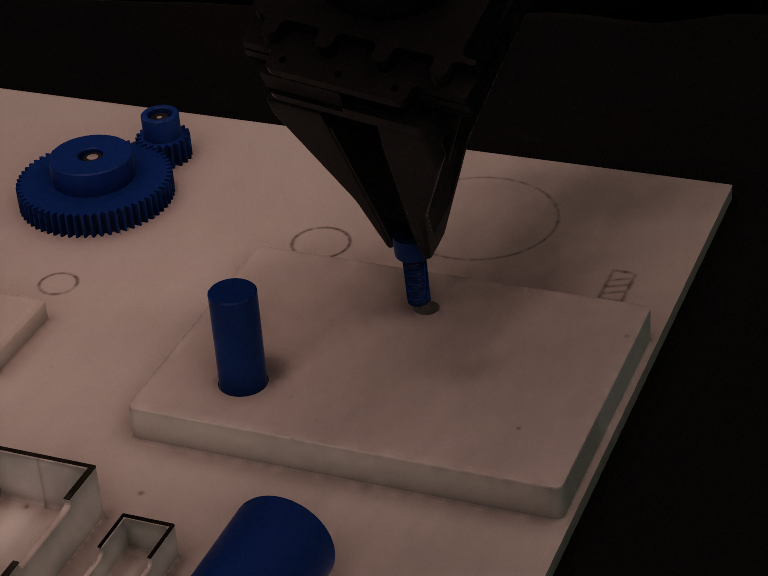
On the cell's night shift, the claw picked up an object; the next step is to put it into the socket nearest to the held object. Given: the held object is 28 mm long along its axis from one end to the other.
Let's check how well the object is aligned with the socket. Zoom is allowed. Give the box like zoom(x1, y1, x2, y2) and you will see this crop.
zoom(370, 220, 490, 340)
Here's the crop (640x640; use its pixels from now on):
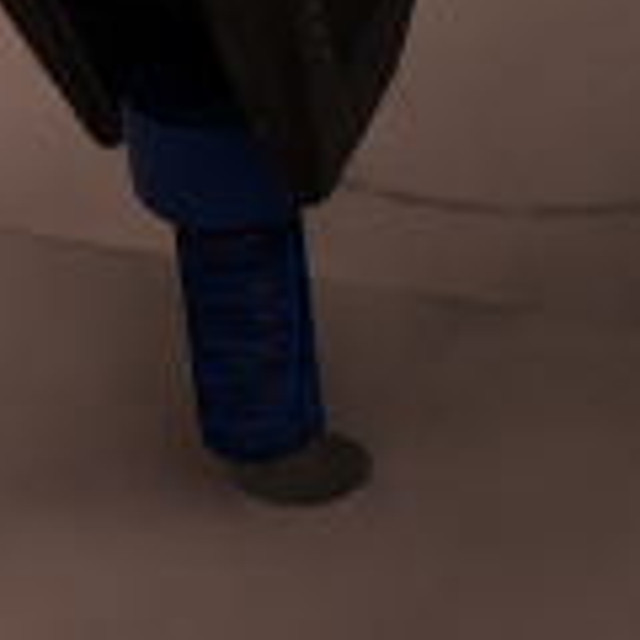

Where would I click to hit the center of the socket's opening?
(301, 466)

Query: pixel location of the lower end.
(261, 425)

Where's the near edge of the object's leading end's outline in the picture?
(264, 463)

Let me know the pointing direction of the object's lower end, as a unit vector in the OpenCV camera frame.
[0.11, 0.80, 0.59]

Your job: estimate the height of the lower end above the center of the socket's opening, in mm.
4

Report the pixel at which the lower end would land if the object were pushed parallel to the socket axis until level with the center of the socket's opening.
(264, 470)

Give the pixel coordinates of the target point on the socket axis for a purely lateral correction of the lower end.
(298, 421)

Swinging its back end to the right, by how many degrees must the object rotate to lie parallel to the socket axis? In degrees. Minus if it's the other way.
3

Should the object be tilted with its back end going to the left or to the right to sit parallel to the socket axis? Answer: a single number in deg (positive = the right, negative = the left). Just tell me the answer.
3

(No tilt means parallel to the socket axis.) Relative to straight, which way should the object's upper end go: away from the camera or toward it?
Its upper end should go away from the camera.

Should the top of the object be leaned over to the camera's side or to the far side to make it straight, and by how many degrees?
To the far side, 4 degrees.
